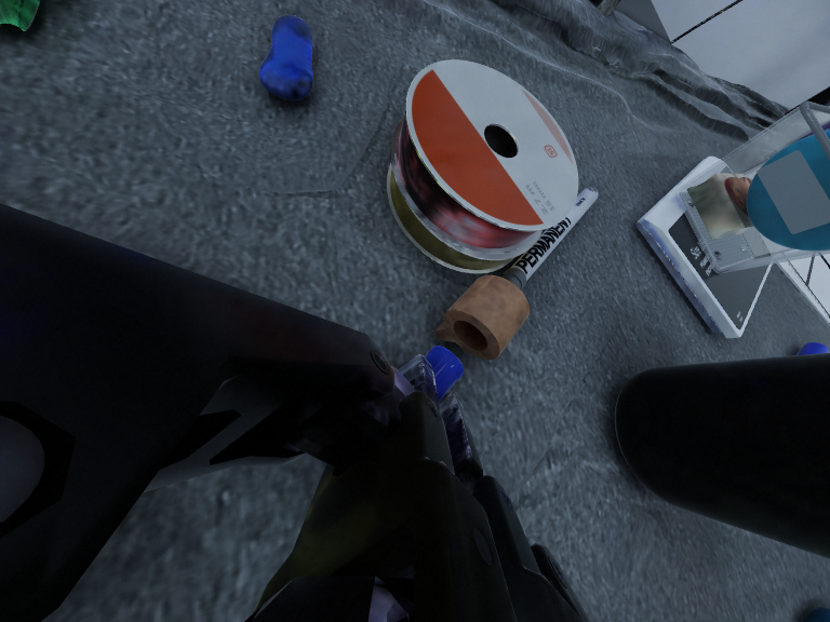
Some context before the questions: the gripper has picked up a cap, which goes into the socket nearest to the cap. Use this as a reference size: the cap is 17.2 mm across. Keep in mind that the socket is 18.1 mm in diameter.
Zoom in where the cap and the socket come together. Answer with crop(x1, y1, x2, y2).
crop(390, 280, 500, 390)
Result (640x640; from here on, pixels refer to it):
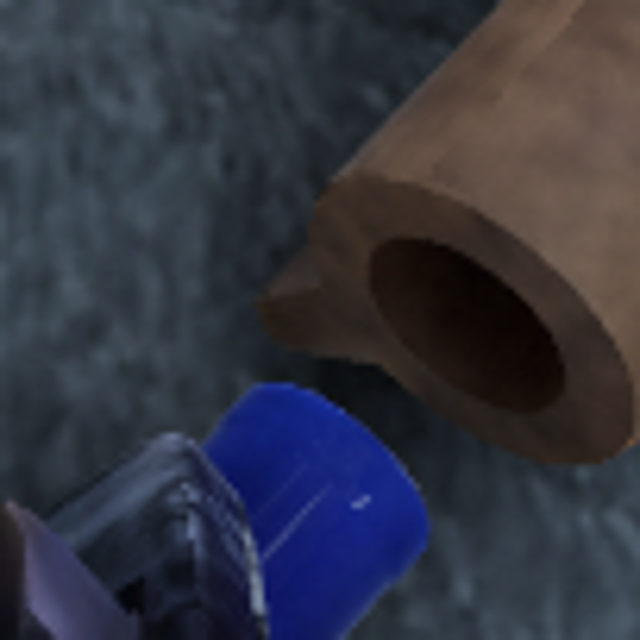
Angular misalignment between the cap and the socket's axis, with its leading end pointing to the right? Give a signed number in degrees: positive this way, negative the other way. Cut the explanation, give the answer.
1.0
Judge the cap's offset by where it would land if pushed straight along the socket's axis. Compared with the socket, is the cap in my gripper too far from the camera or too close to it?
It's too far from the camera.
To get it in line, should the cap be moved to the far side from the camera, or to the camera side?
To the camera side, 1.7 mm.
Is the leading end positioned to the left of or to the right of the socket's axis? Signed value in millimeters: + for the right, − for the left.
-0.4
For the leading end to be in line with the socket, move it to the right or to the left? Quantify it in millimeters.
Right, 0.4 mm
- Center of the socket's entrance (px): [462, 326]
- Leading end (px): [340, 462]
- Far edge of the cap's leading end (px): [312, 494]
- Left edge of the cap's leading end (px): [252, 384]
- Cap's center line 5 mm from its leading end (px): [298, 509]
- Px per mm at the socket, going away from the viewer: 6.3
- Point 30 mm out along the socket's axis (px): [216, 616]
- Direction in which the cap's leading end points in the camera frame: [0.66, -0.62, 0.42]
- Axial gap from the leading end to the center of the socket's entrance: 14.5 mm
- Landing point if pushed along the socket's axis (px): [451, 331]
